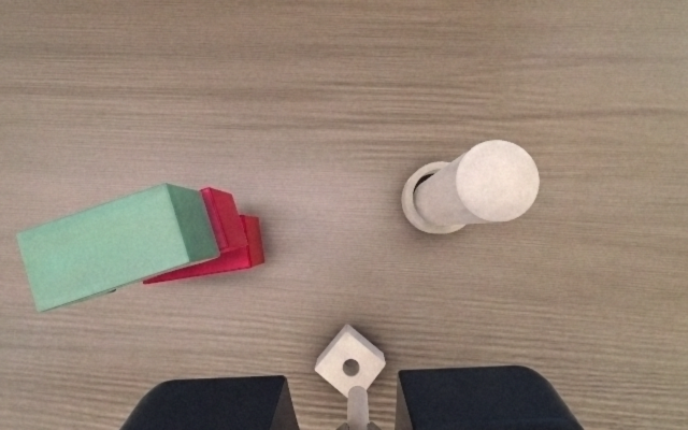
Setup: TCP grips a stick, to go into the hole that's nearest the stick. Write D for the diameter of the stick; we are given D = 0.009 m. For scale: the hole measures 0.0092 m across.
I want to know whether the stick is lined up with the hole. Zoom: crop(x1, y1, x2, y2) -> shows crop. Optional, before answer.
crop(310, 310, 430, 430)
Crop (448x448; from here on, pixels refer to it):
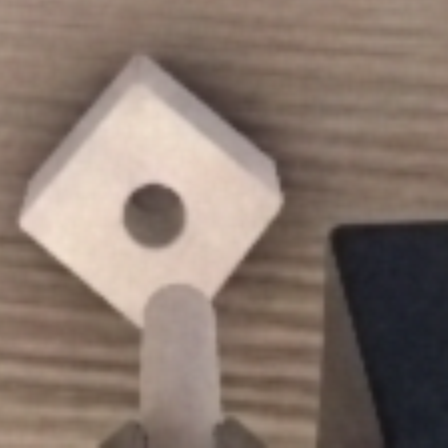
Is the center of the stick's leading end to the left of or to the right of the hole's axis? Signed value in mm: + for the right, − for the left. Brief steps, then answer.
Leading end at [178, 315], hole at [154, 217]
Gap along the axis ≈ 32.9 mm
Pushed straight in, it lands at [176, 211]
Its miss has a component of 21.8 px to the right
Scale that way ≈ 6.61 px/mm
Offset = 21.8 / 6.61 = 3.3 mm
Answer: 3.3
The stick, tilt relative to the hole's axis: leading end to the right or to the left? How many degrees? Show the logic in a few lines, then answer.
Leading end at [178, 315]
20 mm back along its center line: [181, 429]
If it were straight, that would be at [180, 401]
The difference has a component of 1.3 px to the right
At about 9.1 px/mm, that's 1.3 / 9.1 = 0.1 mm
Its back end leans asin(0.1 / 20) = 0° that way
Answer: 0 degrees
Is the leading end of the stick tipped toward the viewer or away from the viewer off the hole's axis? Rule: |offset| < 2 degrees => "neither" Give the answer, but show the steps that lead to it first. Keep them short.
If it were straight, the stick would be seen about 25° from end-on
It's seen about 34° from end-on
Its back end leans 34 - 25 = 9° away from the viewer, so its leading end points toward the viewer
Answer: toward
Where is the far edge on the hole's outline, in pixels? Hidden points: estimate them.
[154, 249]
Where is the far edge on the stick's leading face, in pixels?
[178, 348]
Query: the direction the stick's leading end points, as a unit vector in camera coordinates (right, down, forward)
[0.02, -0.11, 0.99]
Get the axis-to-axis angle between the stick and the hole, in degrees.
9 degrees
